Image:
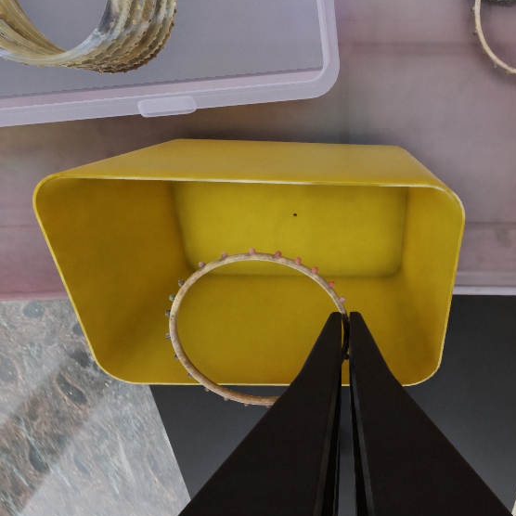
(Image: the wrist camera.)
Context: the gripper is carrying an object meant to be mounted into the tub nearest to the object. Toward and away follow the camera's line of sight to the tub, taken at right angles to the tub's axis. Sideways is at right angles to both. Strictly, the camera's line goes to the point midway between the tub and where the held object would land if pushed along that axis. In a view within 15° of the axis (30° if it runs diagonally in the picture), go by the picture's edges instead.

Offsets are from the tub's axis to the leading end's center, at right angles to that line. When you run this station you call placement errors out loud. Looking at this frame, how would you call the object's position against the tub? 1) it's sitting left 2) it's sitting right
2
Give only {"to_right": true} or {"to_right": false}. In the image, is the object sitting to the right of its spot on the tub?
{"to_right": true}
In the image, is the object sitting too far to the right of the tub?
Yes
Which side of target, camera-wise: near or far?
Far.
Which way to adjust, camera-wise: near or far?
Near.
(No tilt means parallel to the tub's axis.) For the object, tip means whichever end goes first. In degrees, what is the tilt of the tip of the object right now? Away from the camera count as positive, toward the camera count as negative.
+6°
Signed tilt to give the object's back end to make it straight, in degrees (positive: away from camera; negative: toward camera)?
+6°
